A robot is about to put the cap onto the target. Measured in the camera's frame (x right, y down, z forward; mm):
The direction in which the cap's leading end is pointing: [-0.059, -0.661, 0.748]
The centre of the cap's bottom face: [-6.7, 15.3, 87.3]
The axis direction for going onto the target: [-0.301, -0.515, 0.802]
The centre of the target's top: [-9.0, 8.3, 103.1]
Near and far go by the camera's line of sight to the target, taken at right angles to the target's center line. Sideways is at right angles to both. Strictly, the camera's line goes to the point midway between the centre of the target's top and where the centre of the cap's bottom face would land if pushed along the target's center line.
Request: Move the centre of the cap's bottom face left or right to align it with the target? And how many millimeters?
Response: right, 2 mm
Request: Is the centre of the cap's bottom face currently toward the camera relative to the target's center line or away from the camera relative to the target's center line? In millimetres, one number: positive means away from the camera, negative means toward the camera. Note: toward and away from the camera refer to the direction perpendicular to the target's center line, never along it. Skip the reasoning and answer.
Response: -3
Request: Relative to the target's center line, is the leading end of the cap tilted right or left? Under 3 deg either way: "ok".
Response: right
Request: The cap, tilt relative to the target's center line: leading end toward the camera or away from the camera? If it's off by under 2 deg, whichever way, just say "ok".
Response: toward
